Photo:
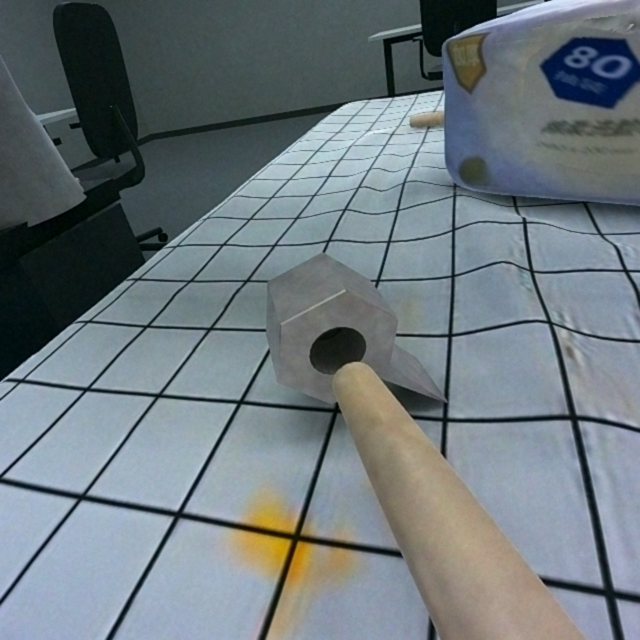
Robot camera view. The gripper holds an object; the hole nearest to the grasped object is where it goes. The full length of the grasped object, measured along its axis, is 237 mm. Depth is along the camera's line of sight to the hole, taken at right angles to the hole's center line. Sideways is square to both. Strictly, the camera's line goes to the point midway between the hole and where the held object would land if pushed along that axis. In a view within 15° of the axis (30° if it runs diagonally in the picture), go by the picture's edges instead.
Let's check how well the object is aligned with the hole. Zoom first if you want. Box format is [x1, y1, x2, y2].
[250, 290, 500, 540]
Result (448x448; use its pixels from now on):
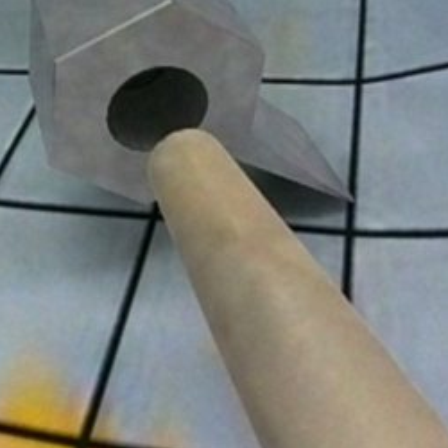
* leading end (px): (184, 162)
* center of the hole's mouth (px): (158, 111)
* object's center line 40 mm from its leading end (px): (279, 329)
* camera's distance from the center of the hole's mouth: 13.4 cm
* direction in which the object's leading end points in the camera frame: [-0.17, -0.29, 0.94]
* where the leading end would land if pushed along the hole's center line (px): (156, 101)
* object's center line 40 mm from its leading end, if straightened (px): (292, 393)

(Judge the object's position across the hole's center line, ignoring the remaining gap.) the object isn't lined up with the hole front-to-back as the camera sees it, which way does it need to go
back, away from the camera

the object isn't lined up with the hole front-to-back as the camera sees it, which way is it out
forward, toward the camera

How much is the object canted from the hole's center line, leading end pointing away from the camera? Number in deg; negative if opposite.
+13

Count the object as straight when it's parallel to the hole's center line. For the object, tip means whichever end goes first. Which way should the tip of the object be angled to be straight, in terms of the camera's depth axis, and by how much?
Toward the camera, 13°
